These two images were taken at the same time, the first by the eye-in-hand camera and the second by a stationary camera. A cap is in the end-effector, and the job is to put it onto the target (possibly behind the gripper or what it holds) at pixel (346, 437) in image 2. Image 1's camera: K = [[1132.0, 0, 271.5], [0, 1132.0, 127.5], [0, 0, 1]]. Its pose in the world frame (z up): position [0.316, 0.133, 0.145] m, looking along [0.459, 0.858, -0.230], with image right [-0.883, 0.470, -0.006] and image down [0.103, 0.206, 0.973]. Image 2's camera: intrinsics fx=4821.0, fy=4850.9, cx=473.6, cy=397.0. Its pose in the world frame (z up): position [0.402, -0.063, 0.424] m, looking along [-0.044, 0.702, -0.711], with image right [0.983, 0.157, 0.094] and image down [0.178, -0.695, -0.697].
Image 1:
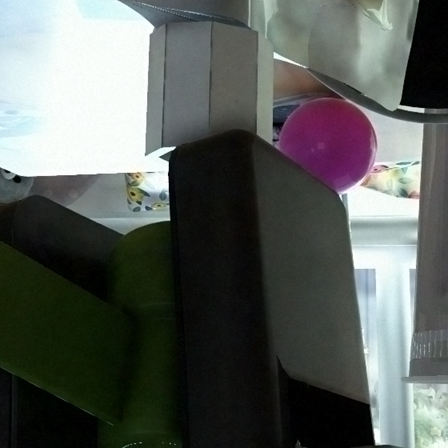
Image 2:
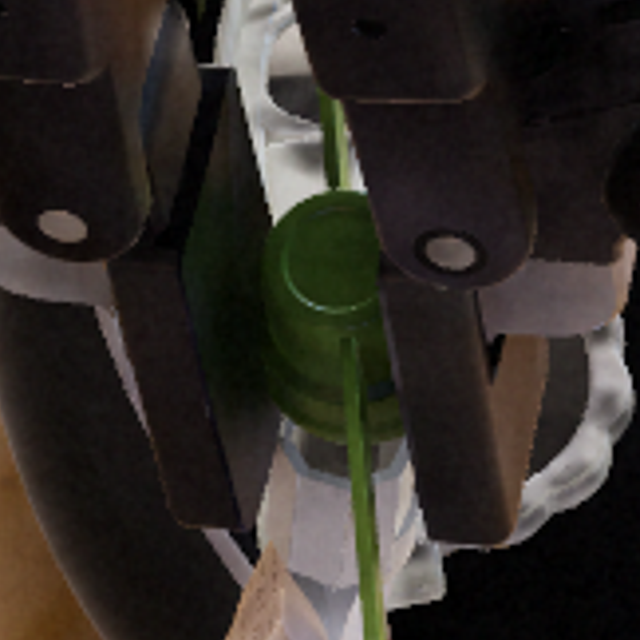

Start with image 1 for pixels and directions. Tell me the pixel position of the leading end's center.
(203, 268)

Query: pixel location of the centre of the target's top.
(208, 158)

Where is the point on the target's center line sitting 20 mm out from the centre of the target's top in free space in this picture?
(204, 364)

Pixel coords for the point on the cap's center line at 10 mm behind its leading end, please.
(186, 361)

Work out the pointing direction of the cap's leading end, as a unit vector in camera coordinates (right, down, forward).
[0.12, -0.78, 0.61]

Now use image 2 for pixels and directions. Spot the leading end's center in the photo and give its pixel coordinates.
(363, 347)

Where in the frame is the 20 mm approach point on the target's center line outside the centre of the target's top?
(364, 272)

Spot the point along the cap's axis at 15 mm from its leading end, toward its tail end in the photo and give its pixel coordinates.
(346, 282)

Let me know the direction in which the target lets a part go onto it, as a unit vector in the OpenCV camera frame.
[-0.09, 0.70, 0.71]

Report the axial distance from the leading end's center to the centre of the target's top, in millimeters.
11

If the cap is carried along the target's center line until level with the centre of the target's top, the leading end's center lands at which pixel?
(354, 435)

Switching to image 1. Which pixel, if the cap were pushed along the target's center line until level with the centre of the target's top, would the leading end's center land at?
(205, 160)

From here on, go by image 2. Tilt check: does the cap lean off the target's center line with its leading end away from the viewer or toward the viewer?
away

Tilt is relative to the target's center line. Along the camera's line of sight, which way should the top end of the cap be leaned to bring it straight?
Away from the camera

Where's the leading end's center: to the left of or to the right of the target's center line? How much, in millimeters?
1 mm right
